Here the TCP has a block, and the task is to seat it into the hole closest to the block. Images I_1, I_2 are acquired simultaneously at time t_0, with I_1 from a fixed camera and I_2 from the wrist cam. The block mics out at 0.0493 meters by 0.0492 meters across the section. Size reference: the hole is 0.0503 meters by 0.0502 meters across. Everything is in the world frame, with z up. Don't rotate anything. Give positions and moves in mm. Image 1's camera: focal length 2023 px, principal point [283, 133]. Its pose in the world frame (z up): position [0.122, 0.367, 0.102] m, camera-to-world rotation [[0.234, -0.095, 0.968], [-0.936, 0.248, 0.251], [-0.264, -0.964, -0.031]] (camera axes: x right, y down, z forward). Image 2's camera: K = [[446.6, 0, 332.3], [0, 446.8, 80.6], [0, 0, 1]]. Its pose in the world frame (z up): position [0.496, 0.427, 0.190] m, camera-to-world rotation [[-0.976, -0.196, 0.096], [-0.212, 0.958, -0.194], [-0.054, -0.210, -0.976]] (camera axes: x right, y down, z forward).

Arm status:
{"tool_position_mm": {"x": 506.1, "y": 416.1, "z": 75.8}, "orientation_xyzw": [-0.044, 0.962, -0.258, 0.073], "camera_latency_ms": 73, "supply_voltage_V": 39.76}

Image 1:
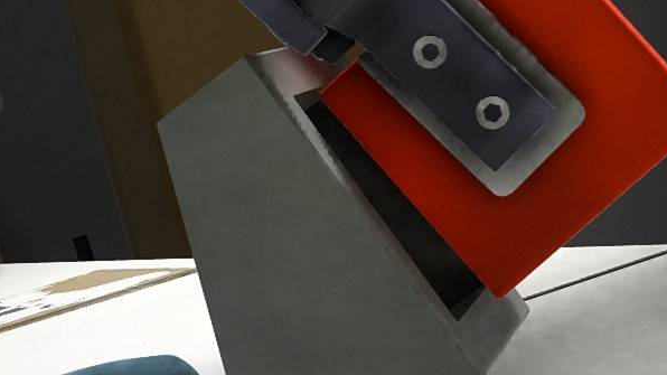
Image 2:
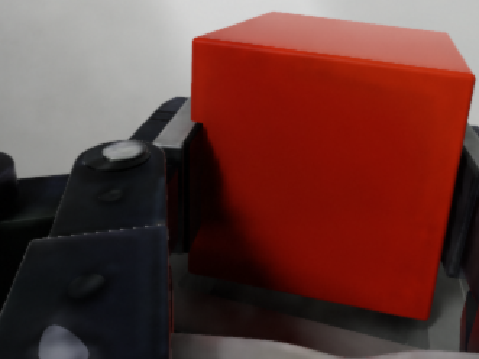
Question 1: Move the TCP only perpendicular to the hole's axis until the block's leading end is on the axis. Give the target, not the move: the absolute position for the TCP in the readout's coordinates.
{"x": 506.2, "y": 416.9, "z": 77.9}
